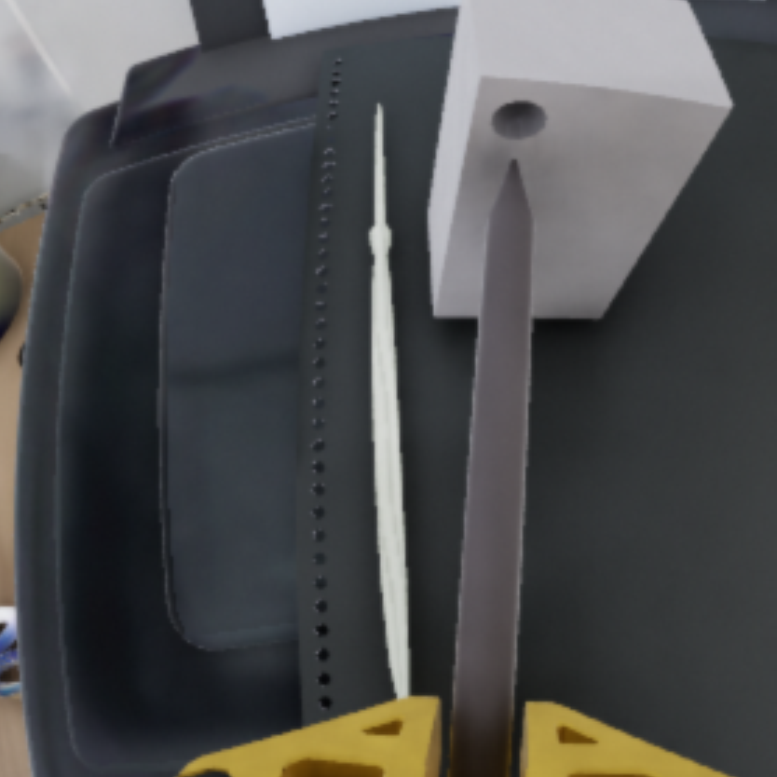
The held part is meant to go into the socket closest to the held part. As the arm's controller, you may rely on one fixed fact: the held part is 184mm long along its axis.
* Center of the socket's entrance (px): (519, 120)
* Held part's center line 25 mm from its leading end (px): (508, 270)
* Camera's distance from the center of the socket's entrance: 12.5 cm

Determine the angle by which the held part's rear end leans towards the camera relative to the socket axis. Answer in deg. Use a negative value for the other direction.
1
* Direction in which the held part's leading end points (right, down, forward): [0.06, -0.97, 0.25]
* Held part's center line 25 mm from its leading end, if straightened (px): (529, 270)
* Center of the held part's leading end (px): (514, 159)

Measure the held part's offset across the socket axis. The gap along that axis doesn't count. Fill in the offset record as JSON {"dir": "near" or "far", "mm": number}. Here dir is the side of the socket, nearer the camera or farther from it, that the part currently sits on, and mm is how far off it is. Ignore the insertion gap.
{"dir": "far", "mm": 8.5}

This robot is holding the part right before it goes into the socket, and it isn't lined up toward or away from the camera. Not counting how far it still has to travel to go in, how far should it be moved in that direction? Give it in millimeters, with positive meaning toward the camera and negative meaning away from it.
+8.5 mm
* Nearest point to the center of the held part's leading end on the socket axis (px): (520, 127)

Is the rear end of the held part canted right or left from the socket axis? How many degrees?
8° left

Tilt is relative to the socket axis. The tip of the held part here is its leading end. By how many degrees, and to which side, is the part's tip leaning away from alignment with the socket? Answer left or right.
8 degrees, right
